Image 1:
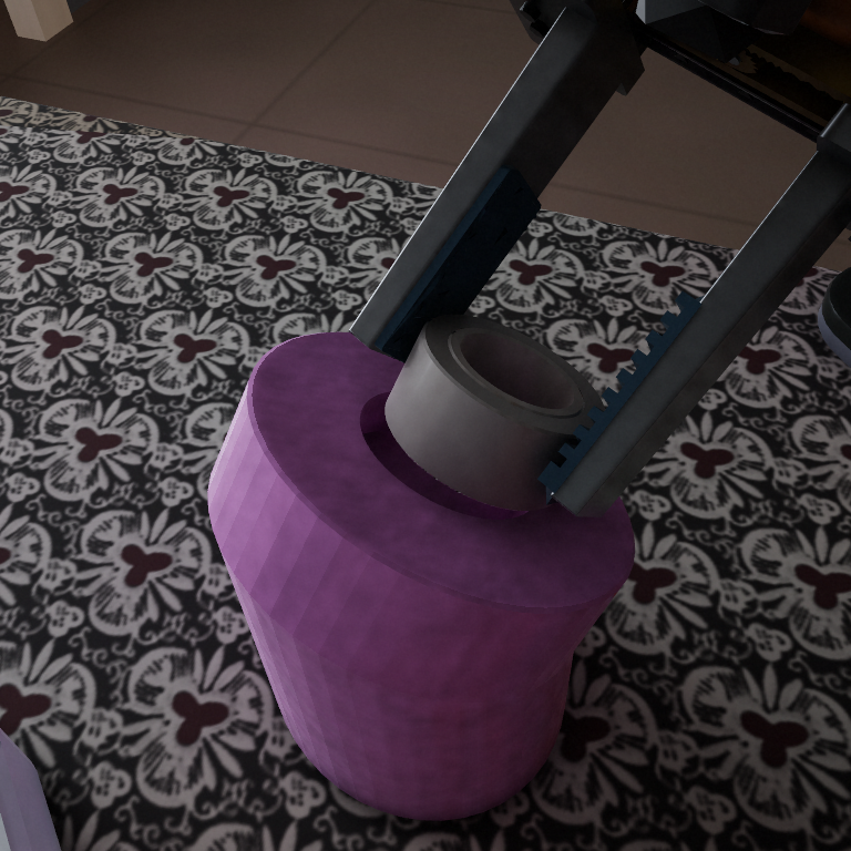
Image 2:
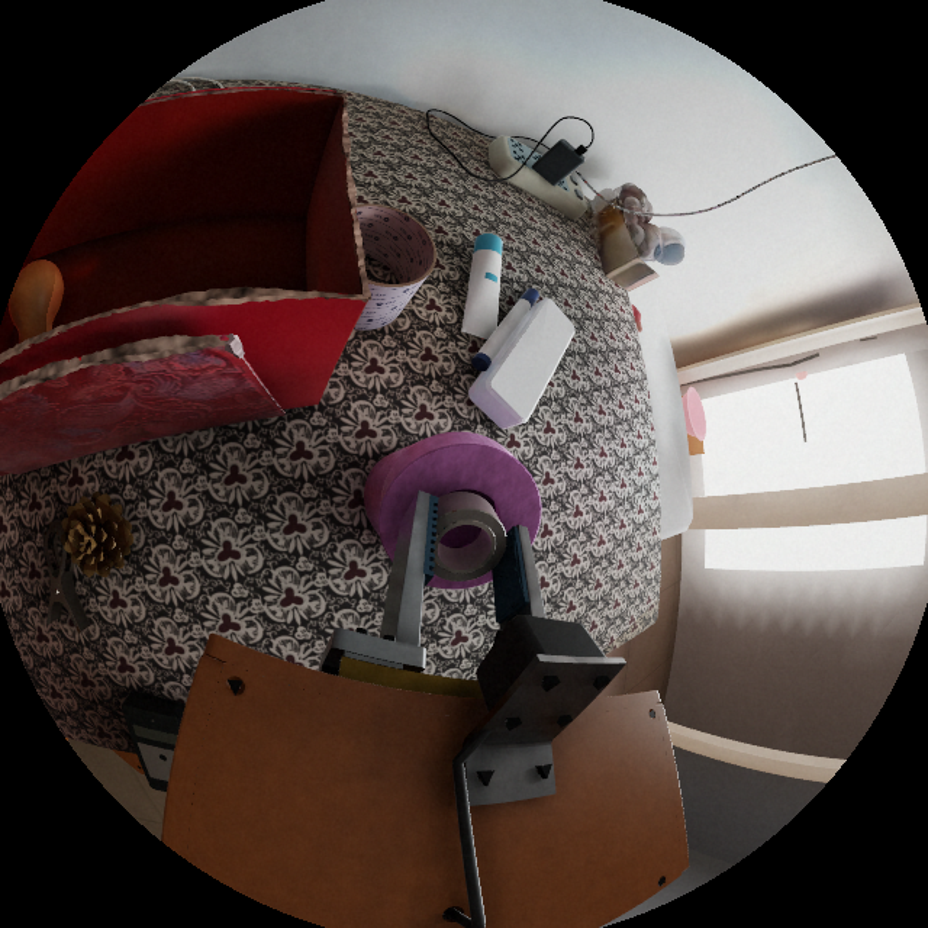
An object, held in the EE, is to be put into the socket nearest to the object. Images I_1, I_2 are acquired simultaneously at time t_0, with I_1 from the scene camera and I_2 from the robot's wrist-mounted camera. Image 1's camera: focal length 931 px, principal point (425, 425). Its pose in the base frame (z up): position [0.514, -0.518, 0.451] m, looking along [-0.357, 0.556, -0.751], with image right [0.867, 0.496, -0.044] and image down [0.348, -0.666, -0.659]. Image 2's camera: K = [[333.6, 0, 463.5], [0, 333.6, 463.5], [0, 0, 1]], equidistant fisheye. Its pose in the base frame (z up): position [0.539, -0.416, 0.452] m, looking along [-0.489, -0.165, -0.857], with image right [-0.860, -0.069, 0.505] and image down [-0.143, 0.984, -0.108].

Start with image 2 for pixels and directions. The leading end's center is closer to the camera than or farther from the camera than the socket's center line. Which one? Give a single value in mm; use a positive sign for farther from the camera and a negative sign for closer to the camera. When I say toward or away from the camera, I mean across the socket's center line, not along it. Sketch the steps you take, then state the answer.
Image 2: leading end at (458, 527), socket at (463, 525)
Image 1: leading end at (474, 445), socket at (450, 451)
Let g be the gap along the axis, d the offset away from image 2's camera, and s the offset to the right in image 2
s ≈ -2.9 mm
In image 2 it looks 0.2 mm out along the axis: 0.51 g + 0.86 d + 0.01 s = 0.2
In image 1 it looks 3.4 mm out along the axis: 0.87 g + 0.46 d - 0.17 s = 3.4
Solving: g = 4.7 mm, d = -2.5 mm
=> -2.5
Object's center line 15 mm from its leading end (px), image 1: (508, 385)
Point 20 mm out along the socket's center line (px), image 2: (470, 546)
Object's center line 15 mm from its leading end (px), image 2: (463, 543)
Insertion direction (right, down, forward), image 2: [-0.18, -0.32, 0.93]
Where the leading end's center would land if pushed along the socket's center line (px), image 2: (456, 523)
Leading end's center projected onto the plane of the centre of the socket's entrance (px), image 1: (464, 462)
